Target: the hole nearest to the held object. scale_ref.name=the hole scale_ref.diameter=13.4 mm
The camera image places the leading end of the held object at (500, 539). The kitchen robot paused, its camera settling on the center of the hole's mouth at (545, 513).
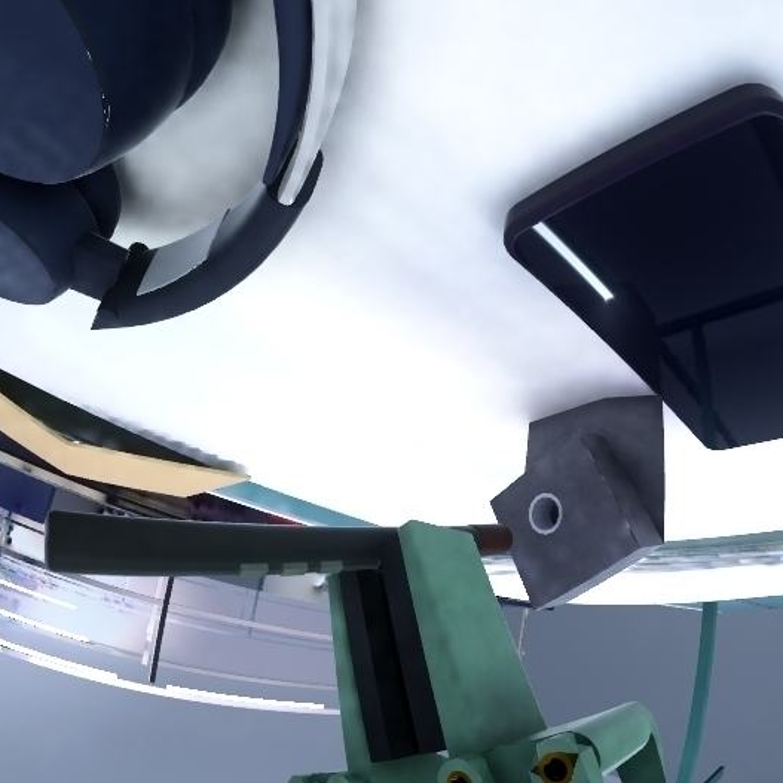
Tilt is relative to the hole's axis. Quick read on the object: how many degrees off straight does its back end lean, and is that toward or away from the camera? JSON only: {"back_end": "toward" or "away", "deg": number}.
{"back_end": "toward", "deg": 10}

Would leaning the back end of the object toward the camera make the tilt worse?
Yes

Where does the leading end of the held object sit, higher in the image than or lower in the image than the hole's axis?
Lower

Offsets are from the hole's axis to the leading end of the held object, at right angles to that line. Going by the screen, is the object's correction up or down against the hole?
The correction is up on the screen.

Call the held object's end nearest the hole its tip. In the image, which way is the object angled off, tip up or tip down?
Tip up

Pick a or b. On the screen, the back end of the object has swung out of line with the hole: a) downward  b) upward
a
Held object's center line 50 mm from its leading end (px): (402, 546)
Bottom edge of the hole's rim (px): (544, 530)
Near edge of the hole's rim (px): (559, 513)
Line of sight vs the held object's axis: 31°
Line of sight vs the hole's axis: 36°
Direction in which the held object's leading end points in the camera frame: [0.65, 0.15, 0.74]
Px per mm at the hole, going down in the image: 2.5
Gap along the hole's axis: 27 mm
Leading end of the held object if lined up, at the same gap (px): (500, 511)
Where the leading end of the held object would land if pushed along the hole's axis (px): (545, 537)
